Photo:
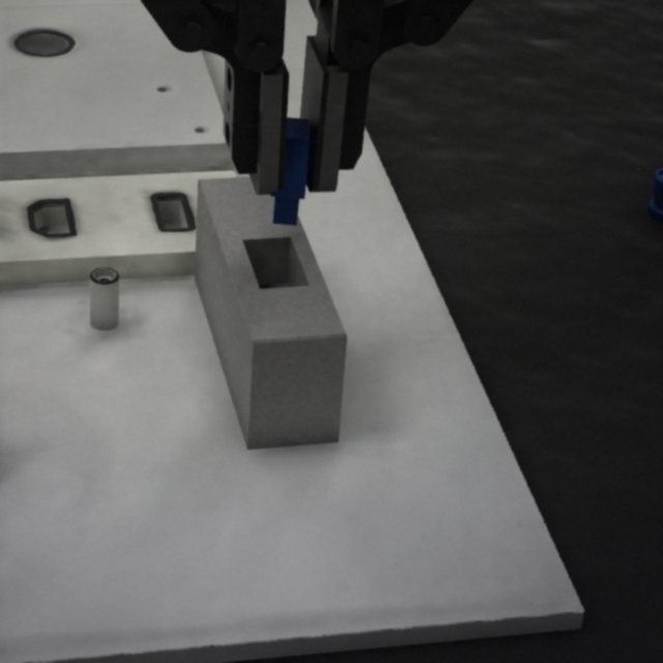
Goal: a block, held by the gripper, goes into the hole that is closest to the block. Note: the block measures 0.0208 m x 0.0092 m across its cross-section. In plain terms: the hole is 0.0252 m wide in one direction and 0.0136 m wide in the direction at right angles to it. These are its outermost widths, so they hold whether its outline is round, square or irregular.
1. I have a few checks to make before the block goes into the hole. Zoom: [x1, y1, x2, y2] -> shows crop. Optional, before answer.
[100, 50, 400, 350]
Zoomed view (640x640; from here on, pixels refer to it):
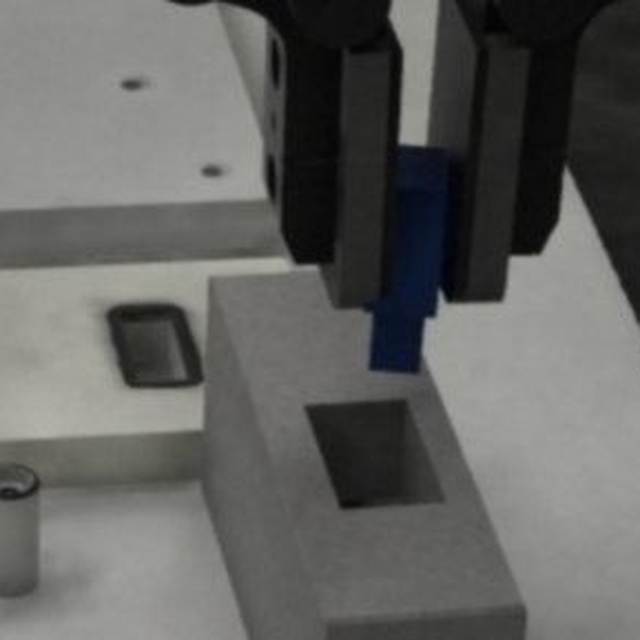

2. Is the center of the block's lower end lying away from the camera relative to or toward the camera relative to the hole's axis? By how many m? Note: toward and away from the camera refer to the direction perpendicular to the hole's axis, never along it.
Away, 0.0101 m

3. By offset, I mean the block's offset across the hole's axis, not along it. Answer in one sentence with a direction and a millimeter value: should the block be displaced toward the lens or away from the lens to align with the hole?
It should be displaced 10.1 mm toward the lens.

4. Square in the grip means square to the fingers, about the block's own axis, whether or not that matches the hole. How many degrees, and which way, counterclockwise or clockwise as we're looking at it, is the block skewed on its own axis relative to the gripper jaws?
12 degrees clockwise

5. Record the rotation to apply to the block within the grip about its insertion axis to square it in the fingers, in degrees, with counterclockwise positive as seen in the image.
+12°

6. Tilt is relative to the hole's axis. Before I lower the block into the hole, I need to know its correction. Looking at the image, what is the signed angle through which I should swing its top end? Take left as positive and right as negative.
2°

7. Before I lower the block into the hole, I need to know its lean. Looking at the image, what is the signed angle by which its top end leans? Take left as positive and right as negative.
-2°

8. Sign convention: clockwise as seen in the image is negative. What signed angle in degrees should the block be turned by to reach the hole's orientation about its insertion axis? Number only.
13

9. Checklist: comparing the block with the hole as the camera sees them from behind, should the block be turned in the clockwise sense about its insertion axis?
No

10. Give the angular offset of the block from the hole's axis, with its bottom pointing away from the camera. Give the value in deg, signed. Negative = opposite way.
6

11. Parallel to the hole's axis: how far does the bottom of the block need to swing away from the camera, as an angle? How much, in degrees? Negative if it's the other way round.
-6
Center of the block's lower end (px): [396, 330]
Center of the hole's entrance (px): [374, 453]
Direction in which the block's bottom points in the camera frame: [-0.10, 0.76, 0.64]
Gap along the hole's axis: 0.0124 m
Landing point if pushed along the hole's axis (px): [391, 412]
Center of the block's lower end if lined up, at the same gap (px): [379, 370]
